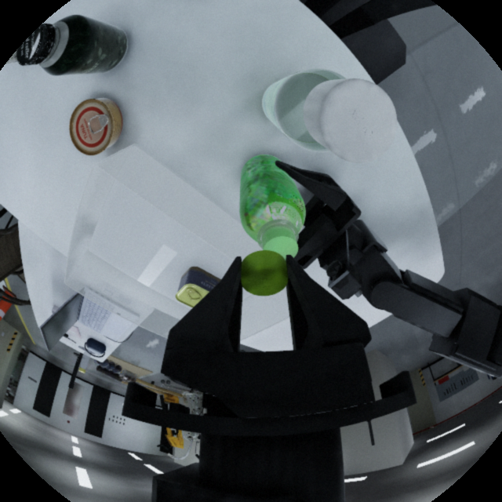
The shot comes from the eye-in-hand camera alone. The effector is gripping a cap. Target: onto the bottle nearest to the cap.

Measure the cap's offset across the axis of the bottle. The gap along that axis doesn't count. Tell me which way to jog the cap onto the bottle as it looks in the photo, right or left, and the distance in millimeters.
Right, 13.3 millimeters
